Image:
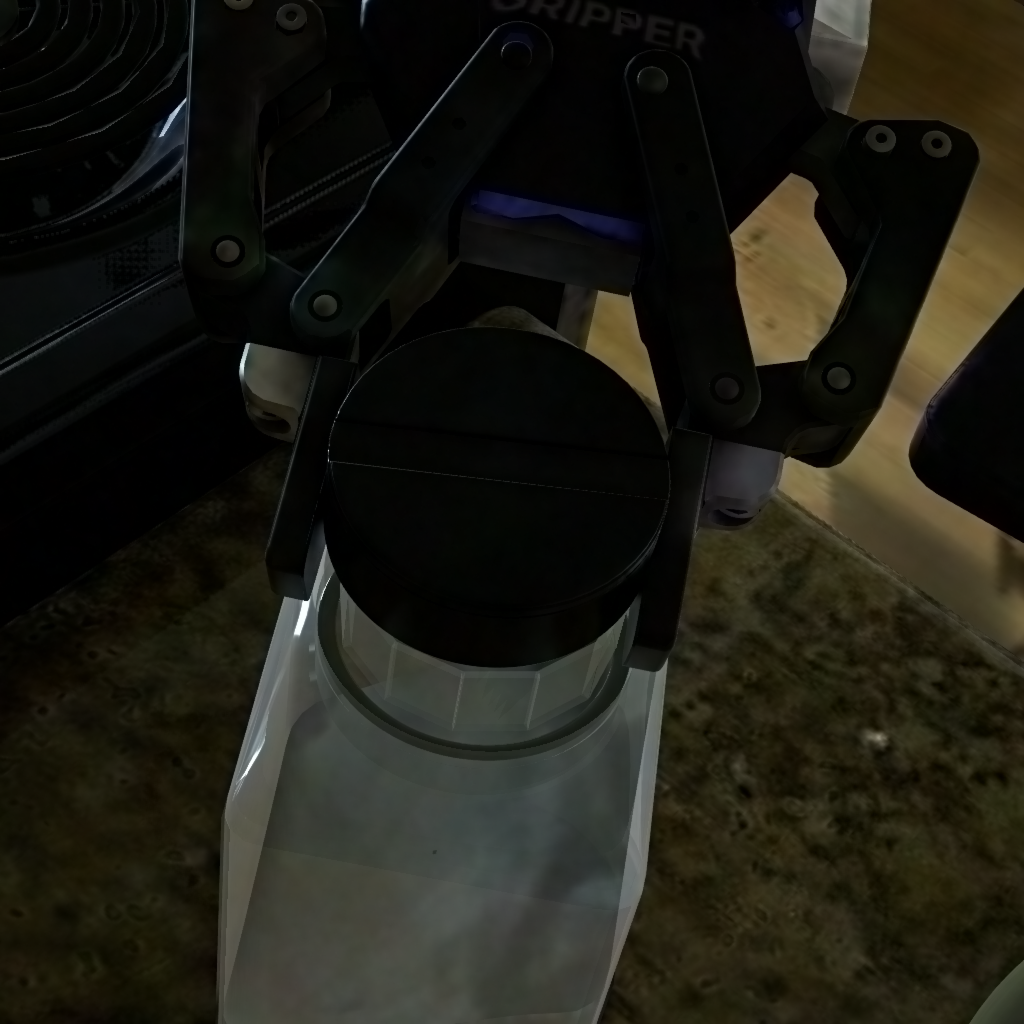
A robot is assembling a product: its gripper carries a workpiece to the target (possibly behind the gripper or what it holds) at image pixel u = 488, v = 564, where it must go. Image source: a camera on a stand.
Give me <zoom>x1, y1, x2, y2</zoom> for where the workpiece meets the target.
<zoom>200, 360, 750, 910</zoom>
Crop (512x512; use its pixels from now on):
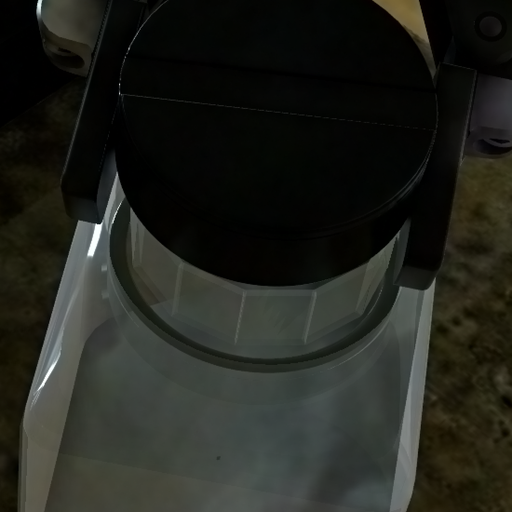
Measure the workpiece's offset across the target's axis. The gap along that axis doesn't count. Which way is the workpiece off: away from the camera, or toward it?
away
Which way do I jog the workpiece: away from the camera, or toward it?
toward
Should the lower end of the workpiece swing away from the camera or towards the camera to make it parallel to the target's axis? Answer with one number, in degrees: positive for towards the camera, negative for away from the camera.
8
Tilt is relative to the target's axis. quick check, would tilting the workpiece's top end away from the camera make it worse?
no
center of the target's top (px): x=268, y=190
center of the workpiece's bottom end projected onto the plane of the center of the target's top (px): x=265, y=173
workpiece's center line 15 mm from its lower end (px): x=277, y=106
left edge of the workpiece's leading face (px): x=117, y=125
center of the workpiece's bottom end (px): x=268, y=153
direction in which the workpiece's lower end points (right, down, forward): [-0.12, 0.56, 0.82]
